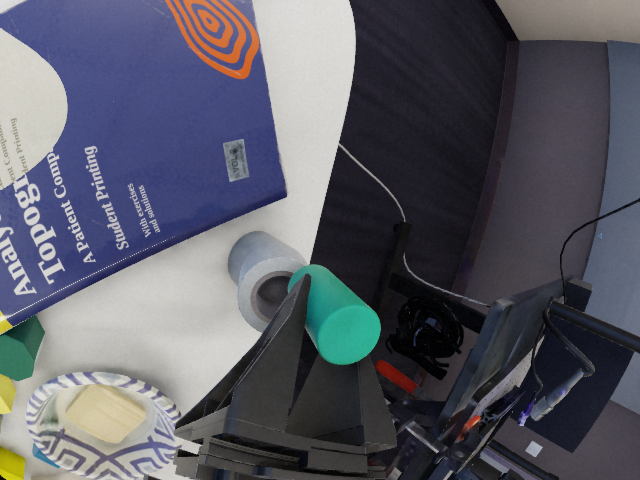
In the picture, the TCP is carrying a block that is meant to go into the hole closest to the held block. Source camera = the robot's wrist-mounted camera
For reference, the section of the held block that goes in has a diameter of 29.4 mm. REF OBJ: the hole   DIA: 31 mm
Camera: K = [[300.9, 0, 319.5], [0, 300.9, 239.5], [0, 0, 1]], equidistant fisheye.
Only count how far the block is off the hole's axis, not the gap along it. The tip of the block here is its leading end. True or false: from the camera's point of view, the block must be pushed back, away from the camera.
True
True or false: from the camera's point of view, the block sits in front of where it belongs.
True
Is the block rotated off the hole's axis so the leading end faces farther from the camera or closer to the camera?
closer
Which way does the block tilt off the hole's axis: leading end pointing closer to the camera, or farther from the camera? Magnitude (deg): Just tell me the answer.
1.7° closer
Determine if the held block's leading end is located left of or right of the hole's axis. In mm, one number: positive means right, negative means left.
20.3
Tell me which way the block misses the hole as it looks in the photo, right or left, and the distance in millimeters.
Right, 20.3 millimeters
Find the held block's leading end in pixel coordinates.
(311, 287)
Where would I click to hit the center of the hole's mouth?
(280, 299)
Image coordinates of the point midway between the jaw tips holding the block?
(327, 292)
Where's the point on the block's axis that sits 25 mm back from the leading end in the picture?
(324, 303)
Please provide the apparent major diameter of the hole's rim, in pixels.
49
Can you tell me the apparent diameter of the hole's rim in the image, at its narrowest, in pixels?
45
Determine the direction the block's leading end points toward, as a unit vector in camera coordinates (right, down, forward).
[-0.30, -0.19, 0.94]
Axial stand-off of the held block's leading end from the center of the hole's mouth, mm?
10.9 mm
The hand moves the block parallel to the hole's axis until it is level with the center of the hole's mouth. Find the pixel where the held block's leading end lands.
(308, 281)
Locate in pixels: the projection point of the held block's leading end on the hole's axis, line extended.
(282, 305)
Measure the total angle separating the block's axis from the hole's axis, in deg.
4.7
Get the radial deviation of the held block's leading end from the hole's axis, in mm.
20.7
